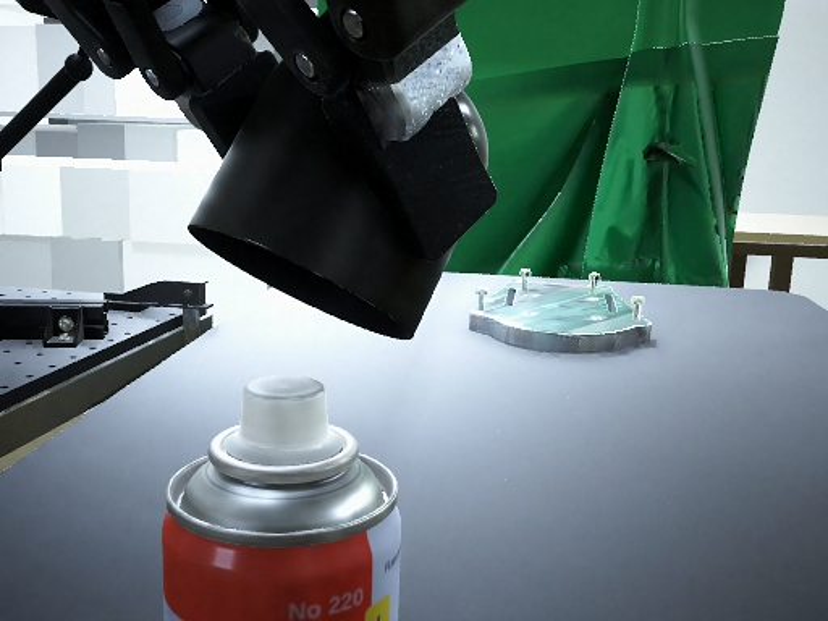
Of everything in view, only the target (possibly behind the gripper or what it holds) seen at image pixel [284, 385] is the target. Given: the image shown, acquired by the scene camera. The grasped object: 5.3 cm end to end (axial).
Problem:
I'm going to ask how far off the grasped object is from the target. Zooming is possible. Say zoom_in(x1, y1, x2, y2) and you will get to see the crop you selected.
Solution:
zoom_in(70, 60, 430, 420)
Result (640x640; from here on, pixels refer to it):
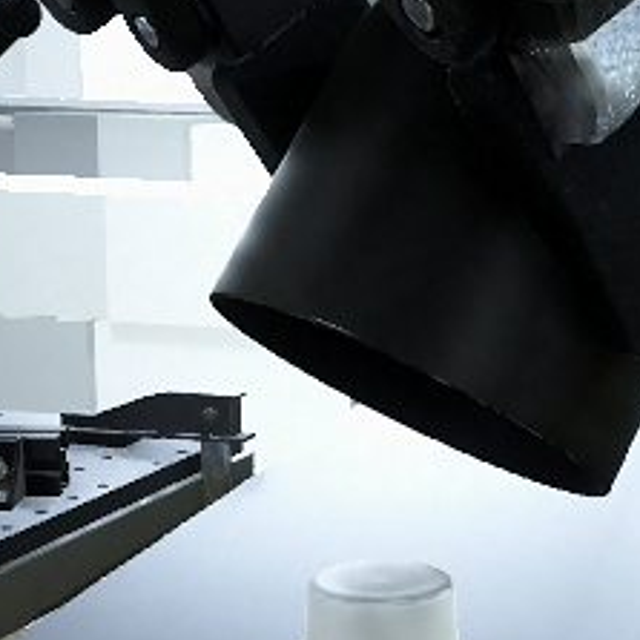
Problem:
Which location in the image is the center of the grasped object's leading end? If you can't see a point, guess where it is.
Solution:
[410, 401]
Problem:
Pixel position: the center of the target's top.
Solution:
[381, 577]
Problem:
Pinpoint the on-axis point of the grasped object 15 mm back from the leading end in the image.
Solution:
[465, 289]
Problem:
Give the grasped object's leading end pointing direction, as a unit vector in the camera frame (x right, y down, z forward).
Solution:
[-0.42, 0.89, -0.16]
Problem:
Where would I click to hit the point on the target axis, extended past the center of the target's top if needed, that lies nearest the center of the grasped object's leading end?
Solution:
[382, 401]
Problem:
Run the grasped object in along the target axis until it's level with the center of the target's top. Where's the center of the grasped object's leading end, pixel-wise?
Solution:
[408, 576]
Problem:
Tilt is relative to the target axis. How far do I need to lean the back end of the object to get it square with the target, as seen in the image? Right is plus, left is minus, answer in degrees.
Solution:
-26°
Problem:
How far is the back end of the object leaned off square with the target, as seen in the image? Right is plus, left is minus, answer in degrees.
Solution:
26°
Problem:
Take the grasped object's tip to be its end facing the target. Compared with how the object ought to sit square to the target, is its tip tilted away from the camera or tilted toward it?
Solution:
Toward it
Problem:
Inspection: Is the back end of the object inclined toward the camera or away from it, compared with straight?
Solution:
The back end is inclined 19° away from the camera.
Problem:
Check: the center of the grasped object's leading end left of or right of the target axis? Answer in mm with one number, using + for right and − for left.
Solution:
3.2
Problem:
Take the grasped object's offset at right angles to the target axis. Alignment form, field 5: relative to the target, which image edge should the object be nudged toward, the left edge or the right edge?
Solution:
Left edge
